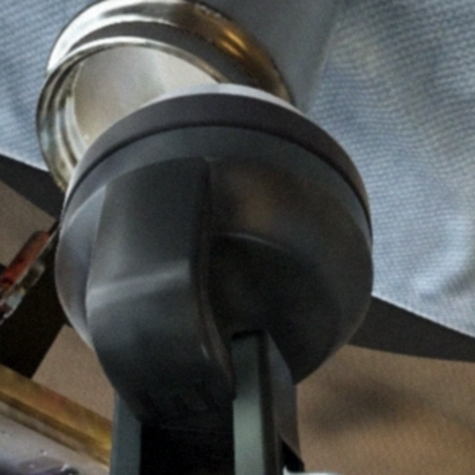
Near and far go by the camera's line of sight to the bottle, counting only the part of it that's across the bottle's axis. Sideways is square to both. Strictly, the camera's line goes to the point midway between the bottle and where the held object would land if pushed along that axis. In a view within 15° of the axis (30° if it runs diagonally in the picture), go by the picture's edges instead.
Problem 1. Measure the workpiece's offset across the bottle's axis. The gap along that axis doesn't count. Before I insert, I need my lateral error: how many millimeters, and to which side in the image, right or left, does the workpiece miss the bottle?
22.7 mm, right
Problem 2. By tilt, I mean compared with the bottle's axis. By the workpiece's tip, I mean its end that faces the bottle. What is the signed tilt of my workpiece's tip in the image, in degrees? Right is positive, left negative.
-10°
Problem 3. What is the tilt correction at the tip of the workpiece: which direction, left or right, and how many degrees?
Right, 10°
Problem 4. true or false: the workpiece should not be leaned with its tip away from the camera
true
